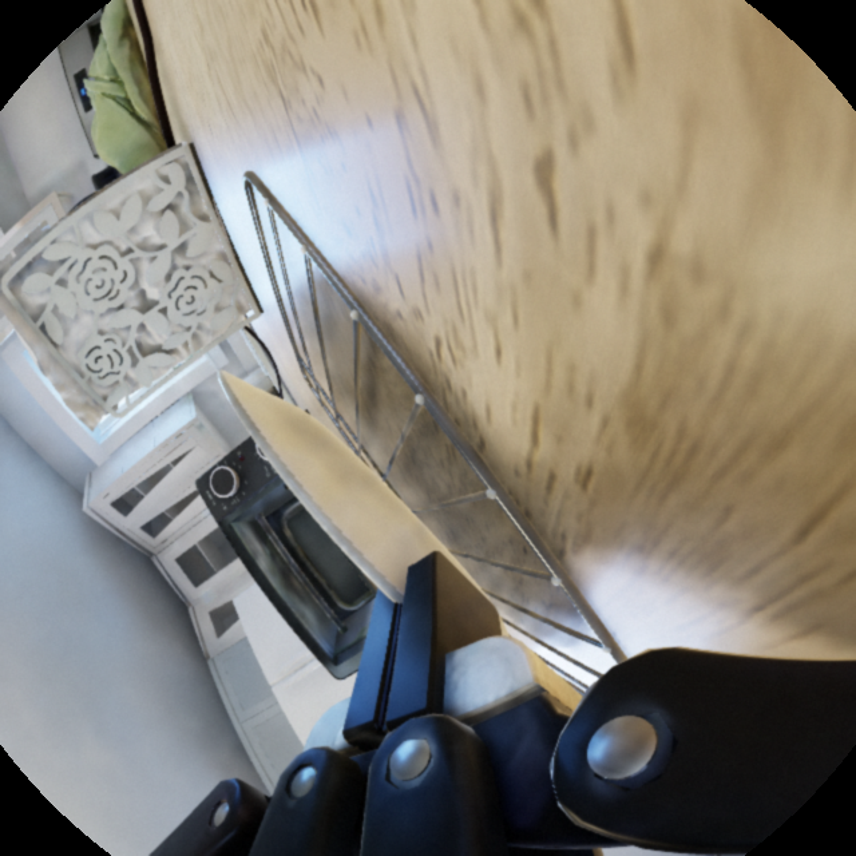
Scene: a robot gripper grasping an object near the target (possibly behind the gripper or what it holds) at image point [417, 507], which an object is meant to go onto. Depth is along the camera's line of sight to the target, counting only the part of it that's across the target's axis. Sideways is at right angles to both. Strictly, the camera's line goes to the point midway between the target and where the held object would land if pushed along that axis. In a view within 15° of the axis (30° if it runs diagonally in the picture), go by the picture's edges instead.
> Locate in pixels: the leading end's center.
[398, 516]

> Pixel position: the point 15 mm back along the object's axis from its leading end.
[371, 541]

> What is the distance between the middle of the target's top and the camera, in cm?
16.5 cm

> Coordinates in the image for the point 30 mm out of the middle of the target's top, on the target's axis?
[363, 547]

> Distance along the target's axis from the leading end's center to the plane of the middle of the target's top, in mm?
10.2 mm

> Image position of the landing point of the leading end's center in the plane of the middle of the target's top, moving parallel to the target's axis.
[418, 501]

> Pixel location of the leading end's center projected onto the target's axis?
[399, 521]

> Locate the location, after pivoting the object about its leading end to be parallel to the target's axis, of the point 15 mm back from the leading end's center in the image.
[368, 538]

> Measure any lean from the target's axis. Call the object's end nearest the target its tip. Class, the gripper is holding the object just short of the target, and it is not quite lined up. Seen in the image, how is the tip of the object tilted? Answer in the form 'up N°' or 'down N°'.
up 6°

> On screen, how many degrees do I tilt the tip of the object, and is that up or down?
6°, down

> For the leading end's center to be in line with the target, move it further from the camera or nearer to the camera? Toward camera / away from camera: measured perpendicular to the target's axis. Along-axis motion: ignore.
further
